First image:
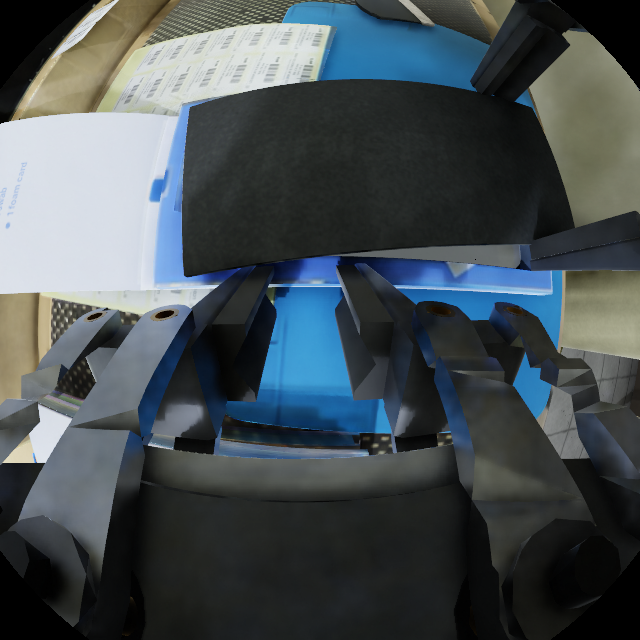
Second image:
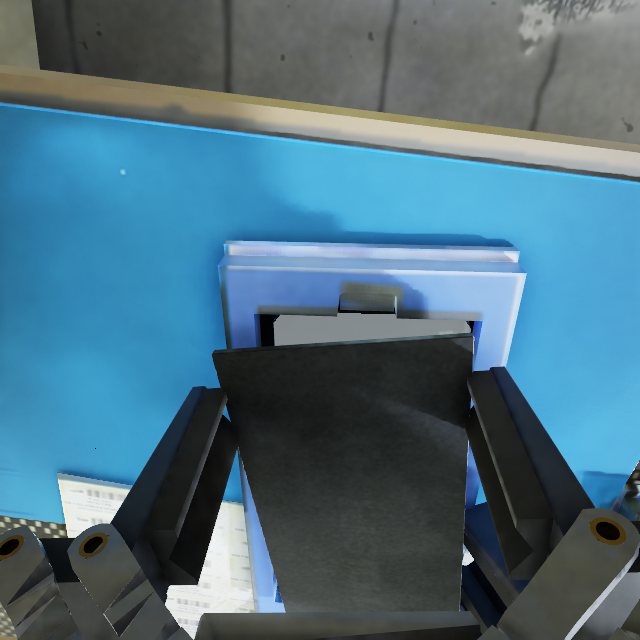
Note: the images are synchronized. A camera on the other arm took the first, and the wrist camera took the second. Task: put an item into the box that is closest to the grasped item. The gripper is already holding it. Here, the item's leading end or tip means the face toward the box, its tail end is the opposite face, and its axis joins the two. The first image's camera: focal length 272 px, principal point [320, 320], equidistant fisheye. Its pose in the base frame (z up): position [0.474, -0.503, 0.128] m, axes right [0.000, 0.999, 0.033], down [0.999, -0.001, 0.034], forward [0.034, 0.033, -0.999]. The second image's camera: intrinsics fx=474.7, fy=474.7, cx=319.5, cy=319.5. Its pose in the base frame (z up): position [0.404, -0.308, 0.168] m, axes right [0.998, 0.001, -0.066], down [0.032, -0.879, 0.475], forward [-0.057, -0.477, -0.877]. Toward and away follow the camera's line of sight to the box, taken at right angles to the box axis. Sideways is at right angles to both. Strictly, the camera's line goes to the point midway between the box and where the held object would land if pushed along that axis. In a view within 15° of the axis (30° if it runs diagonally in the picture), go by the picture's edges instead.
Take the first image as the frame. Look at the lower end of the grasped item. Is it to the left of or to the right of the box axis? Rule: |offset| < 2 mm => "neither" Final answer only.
Right

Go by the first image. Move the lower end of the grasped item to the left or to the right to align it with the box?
Left

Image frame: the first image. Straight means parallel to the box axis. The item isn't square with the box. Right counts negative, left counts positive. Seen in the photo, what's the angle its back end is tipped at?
2°

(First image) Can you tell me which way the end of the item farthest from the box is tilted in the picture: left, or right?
Left

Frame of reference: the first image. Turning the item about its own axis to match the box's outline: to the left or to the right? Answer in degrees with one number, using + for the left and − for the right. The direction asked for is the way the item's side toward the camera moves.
7

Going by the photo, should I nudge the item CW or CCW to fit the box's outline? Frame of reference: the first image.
Nudge it 7° CW.

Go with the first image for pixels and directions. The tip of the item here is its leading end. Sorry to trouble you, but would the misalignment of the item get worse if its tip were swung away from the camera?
Yes
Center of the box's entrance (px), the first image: [381, 172]
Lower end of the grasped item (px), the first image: [406, 150]
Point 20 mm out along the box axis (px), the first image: [394, 149]
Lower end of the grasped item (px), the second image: [360, 523]
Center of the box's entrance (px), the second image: [357, 486]
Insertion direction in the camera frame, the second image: [0.07, -0.48, 0.88]
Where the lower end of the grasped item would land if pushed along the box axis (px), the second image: [360, 479]
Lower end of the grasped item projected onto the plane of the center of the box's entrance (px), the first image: [391, 175]

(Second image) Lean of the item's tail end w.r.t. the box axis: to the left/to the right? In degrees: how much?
0°

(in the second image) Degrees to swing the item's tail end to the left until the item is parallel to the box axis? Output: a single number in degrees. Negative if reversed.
0
